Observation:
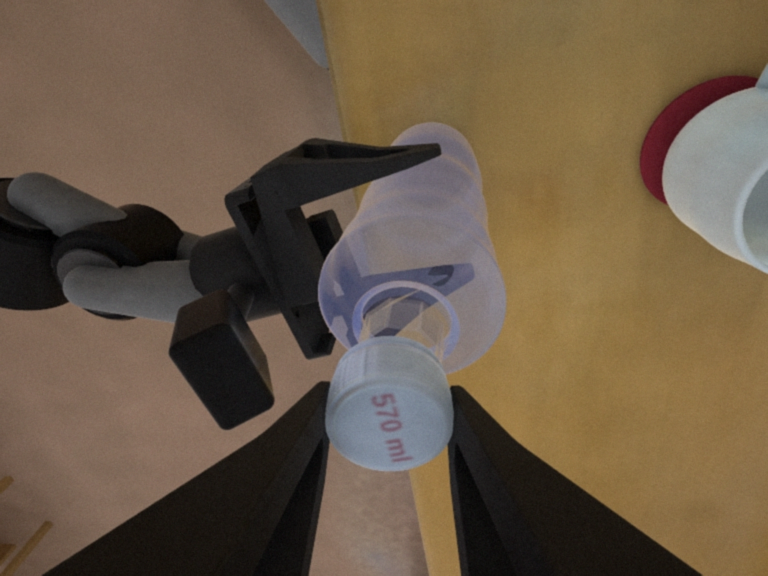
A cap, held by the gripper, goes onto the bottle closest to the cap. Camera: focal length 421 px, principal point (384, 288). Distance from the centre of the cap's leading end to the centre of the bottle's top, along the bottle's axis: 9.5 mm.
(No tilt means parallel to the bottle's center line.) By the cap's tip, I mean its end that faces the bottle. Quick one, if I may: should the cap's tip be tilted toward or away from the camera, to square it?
Toward
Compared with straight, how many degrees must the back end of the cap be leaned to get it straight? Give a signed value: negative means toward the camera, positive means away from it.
+4°
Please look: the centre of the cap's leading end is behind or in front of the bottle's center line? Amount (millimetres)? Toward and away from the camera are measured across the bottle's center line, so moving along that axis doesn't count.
behind, 0.3 mm
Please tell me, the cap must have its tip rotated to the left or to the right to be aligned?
To the right.
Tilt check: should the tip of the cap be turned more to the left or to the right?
right
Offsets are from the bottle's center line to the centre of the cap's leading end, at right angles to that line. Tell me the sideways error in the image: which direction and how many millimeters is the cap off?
Left, 1.7 mm
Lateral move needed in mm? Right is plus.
1.7 mm
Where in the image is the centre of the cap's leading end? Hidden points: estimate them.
(389, 381)
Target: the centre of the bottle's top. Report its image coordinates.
(399, 360)
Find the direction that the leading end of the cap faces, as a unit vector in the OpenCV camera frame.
[0.02, -0.46, 0.89]
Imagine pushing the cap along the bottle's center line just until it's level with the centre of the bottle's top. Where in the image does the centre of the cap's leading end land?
(393, 359)
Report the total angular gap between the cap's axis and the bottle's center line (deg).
7°
